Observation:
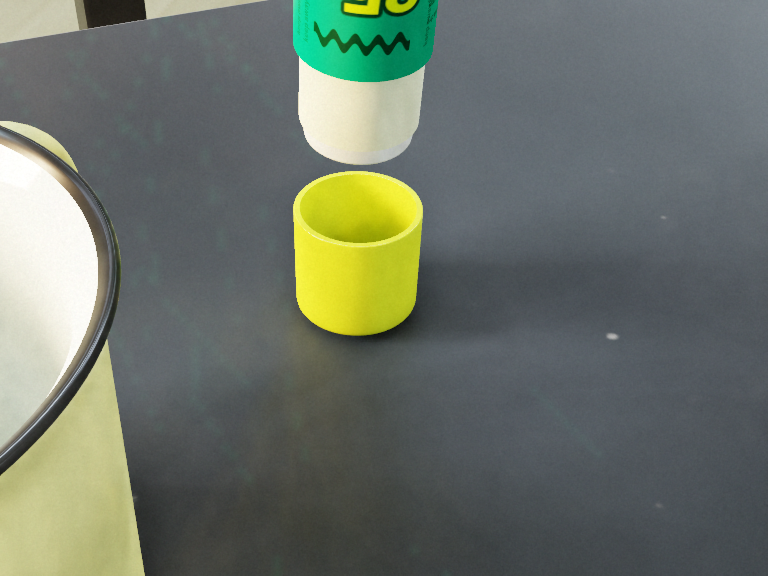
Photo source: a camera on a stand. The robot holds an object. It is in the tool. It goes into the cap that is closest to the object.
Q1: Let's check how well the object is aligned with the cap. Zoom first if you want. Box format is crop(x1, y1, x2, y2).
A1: crop(190, 0, 600, 410)
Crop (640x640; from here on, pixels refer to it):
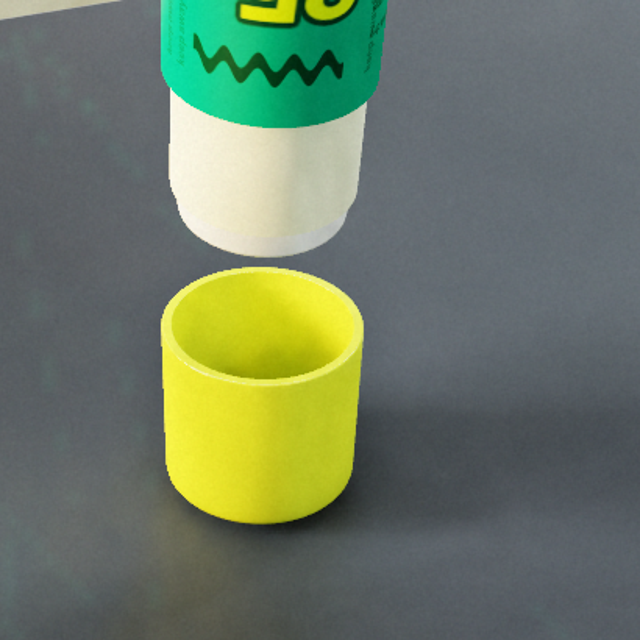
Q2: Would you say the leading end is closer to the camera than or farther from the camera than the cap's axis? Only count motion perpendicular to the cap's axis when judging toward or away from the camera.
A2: Farther
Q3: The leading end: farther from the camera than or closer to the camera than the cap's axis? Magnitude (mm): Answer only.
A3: Farther, 3.8 mm
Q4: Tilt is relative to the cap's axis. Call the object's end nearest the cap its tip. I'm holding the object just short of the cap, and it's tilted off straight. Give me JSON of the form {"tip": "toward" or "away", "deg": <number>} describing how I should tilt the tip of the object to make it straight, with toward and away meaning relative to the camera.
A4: {"tip": "toward", "deg": 5}
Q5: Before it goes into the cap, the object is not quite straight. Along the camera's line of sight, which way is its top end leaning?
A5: Toward the camera
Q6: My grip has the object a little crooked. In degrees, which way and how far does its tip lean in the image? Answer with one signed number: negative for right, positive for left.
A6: 2°
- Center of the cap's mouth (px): (262, 323)
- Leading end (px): (262, 206)
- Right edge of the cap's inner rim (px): (354, 325)
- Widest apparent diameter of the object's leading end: 169 px
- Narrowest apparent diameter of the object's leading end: 102 px
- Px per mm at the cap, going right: 6.6
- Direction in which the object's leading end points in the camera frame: [-0.06, 0.70, 0.71]
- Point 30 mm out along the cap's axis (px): (266, 148)
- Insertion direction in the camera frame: [-0.03, 0.76, 0.65]
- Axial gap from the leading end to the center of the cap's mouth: 18.2 mm
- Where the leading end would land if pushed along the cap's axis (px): (260, 309)
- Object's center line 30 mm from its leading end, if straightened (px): (266, 14)
